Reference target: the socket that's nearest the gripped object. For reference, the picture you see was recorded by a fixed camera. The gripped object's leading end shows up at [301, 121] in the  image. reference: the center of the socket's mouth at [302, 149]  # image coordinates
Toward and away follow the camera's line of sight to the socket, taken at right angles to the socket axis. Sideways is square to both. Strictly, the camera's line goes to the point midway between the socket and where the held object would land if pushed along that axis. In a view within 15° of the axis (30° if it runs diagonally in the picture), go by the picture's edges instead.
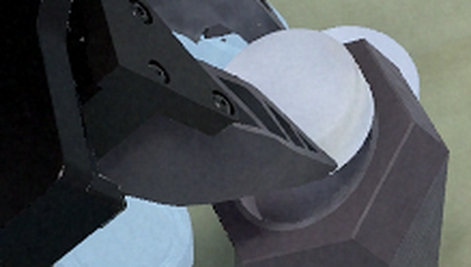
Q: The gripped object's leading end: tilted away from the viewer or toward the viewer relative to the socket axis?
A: away
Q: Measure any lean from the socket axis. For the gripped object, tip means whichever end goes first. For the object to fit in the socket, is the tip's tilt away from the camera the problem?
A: Yes
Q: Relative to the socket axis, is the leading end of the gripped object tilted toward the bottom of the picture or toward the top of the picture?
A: down
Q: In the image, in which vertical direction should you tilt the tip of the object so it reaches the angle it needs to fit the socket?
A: Up
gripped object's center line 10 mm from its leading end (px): [286, 96]
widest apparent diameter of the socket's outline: 164 px
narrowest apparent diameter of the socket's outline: 119 px
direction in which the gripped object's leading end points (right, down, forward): [0.30, 0.55, 0.78]
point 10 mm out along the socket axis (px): [276, 129]
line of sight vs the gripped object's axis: 38 deg
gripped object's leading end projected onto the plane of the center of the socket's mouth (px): [313, 131]
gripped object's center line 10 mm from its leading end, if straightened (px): [275, 101]
